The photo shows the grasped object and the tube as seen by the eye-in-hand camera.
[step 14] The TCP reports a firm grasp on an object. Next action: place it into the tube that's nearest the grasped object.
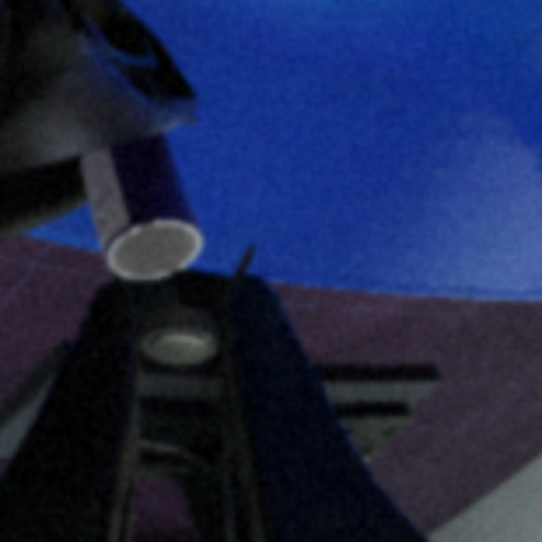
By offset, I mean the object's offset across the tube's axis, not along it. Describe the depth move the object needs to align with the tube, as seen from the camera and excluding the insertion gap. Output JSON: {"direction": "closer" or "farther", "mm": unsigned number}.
{"direction": "farther", "mm": 1.5}
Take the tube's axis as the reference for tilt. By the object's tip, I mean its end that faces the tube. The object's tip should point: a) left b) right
a
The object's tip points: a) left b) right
b
